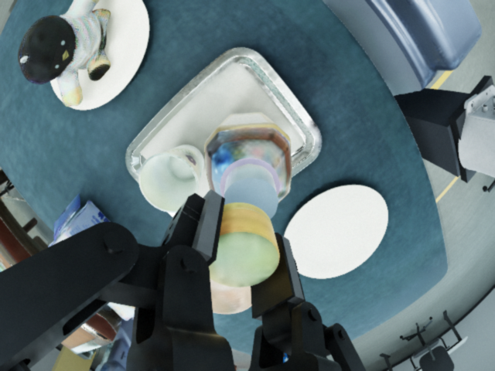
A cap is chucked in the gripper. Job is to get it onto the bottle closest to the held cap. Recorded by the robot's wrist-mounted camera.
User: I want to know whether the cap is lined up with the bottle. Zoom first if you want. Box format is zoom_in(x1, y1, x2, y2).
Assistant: zoom_in(170, 130, 320, 280)
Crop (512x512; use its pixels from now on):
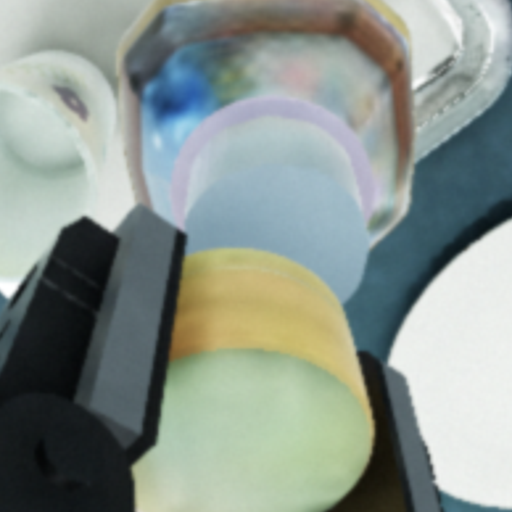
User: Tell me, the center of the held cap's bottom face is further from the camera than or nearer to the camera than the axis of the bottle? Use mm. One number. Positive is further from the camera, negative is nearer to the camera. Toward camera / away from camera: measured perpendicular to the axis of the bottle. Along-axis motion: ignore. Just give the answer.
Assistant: 9.6
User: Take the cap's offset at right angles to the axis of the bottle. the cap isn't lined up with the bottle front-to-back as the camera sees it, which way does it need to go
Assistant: forward, toward the camera
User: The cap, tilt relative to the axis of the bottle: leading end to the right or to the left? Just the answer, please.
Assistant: left
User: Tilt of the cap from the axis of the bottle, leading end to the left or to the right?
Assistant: left
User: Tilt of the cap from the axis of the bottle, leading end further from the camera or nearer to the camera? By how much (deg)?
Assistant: 0°
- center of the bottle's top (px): [275, 251]
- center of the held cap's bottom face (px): [231, 350]
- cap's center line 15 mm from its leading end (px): [235, 424]
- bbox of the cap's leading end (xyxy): [113, 246, 348, 435]
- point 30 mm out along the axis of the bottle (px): [282, 387]
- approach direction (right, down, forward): [-0.01, -0.40, 0.91]
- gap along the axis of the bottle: 10.3 mm
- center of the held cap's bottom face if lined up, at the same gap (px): [277, 290]
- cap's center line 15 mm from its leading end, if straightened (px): [228, 424]
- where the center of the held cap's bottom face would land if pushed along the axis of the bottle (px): [233, 308]
